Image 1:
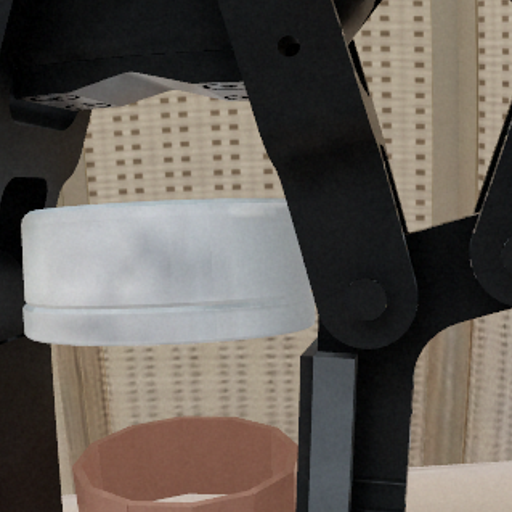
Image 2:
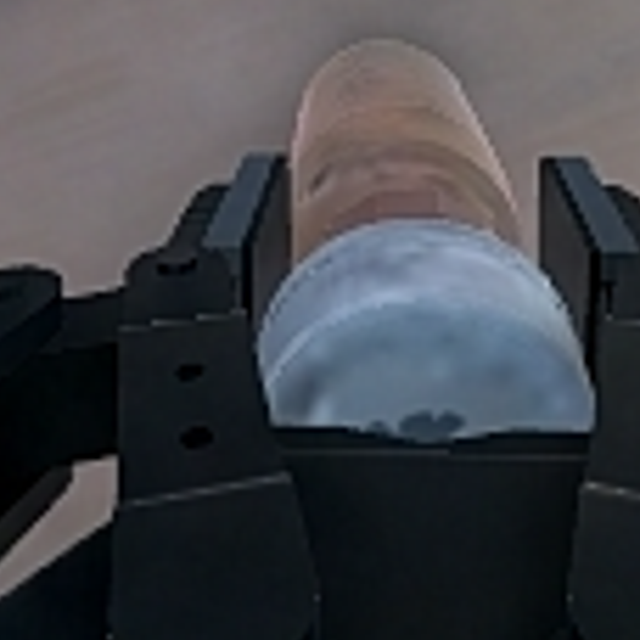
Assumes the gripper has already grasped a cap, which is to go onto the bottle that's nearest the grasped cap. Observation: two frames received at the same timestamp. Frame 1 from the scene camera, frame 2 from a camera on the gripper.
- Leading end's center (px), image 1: [170, 325]
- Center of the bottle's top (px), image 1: [185, 455]
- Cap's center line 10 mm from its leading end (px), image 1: [167, 254]
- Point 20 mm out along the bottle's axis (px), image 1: [177, 329]
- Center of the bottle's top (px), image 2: [412, 326]
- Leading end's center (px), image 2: [416, 368]
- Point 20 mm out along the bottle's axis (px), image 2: [415, 388]
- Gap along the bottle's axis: 21.5 mm
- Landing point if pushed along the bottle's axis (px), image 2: [412, 305]
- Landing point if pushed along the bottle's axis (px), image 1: [180, 463]

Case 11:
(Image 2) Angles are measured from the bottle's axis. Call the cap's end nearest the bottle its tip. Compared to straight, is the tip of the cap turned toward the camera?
Yes

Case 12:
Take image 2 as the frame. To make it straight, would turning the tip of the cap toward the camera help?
No

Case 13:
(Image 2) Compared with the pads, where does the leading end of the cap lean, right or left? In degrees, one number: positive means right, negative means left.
-1

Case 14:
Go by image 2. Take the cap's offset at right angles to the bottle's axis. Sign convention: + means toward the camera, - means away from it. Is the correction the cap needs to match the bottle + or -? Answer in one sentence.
The correction is -.

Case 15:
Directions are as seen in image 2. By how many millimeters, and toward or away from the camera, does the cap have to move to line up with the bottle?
3.2 mm away from the camera.

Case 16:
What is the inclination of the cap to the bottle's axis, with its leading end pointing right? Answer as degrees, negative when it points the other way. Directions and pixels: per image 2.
0
